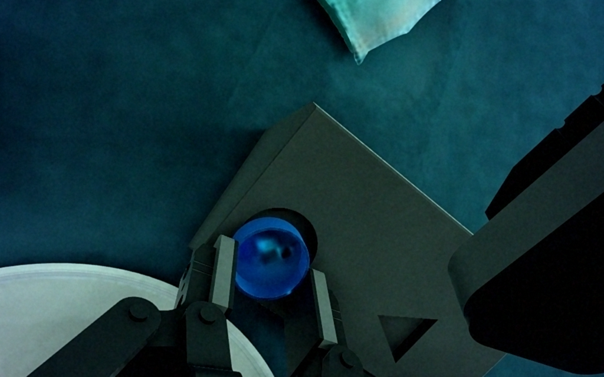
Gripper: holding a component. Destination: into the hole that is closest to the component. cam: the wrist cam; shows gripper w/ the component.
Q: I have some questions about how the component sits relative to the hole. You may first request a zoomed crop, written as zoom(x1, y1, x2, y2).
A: zoom(170, 130, 380, 340)
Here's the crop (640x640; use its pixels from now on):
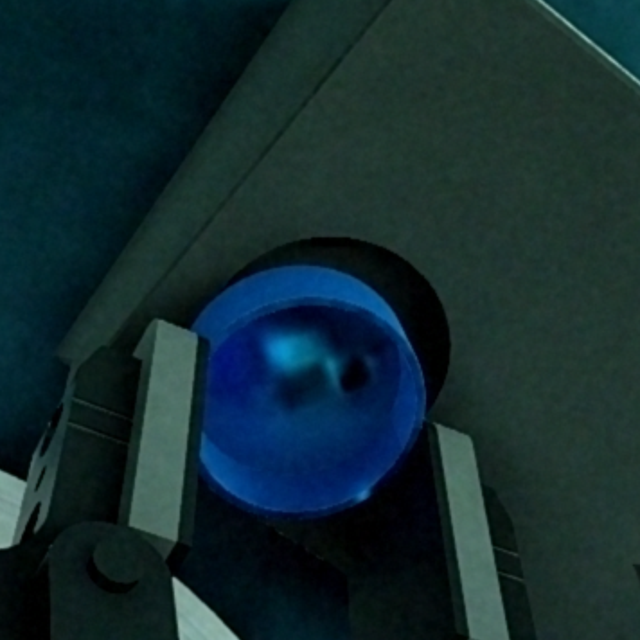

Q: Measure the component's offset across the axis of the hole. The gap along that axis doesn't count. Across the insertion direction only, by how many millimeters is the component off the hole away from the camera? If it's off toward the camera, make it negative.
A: +0.9 mm

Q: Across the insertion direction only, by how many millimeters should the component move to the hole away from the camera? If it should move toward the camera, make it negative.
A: -0.9 mm

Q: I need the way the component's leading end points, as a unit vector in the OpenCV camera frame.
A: [-0.20, -0.29, 0.94]

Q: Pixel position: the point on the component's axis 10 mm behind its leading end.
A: (304, 408)

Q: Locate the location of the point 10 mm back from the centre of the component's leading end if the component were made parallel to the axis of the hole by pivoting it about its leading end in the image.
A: (298, 410)

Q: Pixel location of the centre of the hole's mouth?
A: (326, 353)

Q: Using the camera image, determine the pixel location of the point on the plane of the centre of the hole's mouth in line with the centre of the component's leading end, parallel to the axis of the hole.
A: (293, 364)

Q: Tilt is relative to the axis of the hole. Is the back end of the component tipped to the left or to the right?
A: right

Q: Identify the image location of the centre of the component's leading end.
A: (294, 373)

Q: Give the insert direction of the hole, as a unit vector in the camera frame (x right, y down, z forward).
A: [-0.12, -0.32, 0.94]

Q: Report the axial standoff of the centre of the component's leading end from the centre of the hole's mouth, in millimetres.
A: 2.7
